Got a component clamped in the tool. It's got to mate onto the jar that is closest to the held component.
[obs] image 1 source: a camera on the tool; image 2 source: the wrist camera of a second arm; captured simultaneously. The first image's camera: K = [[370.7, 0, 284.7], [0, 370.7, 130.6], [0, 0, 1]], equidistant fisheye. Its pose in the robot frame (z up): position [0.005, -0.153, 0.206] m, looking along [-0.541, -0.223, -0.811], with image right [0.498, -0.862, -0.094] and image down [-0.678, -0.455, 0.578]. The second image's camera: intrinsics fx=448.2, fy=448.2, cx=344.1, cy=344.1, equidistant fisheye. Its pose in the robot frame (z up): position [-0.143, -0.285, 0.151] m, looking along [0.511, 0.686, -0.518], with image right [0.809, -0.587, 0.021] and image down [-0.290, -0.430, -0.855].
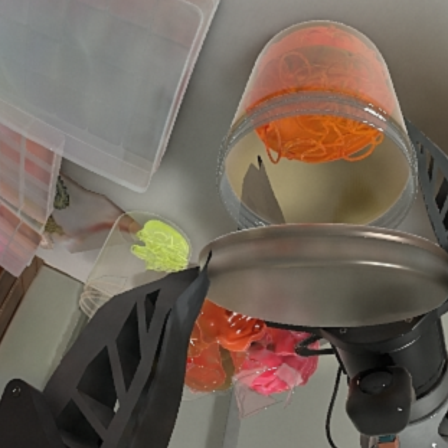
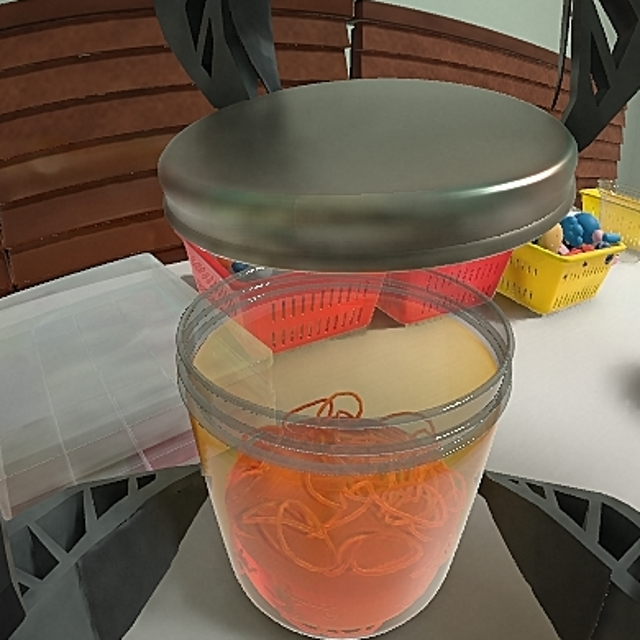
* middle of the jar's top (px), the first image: (316, 197)
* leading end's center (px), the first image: (324, 277)
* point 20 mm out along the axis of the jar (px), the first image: (314, 237)
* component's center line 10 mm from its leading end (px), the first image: (323, 306)
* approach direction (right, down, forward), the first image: [0.09, -0.58, 0.81]
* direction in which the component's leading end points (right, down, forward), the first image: [0.09, -0.76, 0.64]
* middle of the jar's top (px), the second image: (346, 311)
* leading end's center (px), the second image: (367, 159)
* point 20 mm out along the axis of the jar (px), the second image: (348, 231)
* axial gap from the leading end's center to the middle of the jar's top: 36.4 mm
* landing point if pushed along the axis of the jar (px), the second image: (361, 316)
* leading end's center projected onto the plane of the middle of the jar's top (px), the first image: (326, 199)
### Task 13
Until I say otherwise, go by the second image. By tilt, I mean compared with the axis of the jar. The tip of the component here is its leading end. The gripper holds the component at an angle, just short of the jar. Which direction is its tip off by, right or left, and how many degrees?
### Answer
Right, 5.0 degrees
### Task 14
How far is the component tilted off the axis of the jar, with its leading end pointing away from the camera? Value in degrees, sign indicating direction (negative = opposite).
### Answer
13.3
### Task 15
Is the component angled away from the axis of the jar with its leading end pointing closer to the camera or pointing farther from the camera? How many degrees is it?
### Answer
farther, 13.3 degrees
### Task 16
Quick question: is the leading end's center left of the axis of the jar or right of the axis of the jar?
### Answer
right
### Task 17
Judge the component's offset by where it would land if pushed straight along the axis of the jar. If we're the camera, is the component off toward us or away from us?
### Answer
toward us
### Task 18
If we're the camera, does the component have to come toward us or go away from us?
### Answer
away from us
